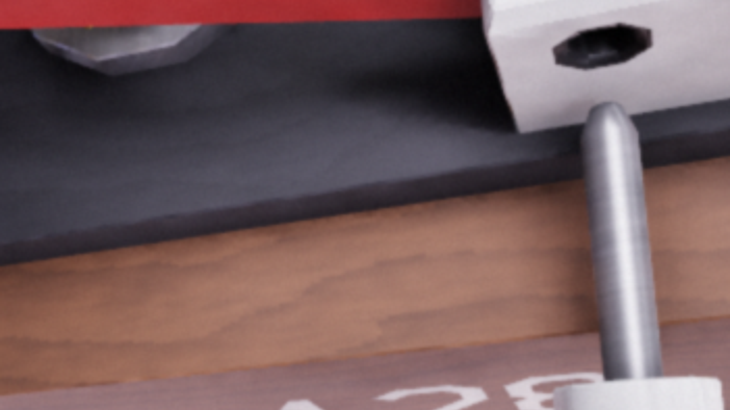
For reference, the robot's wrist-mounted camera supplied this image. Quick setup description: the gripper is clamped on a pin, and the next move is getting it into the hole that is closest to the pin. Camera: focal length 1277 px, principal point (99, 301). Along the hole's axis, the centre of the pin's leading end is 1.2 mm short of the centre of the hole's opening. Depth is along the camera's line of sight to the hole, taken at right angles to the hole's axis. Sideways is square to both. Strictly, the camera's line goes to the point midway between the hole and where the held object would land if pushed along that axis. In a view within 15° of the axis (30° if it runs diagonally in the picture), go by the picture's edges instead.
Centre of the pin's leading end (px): (605, 104)
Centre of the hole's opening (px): (601, 46)
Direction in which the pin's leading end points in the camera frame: [-0.04, -0.99, 0.15]
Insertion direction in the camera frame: [-0.01, -0.96, 0.28]
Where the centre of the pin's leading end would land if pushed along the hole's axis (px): (604, 93)

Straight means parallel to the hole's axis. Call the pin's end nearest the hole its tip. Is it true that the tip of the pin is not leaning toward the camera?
No

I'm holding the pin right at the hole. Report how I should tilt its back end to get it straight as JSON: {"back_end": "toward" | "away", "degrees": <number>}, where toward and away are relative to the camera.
{"back_end": "toward", "degrees": 8}

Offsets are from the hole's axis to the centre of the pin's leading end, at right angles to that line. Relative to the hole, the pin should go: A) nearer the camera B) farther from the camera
A

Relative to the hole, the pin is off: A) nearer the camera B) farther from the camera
B

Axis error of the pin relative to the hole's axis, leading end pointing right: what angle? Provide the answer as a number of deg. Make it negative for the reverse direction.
1
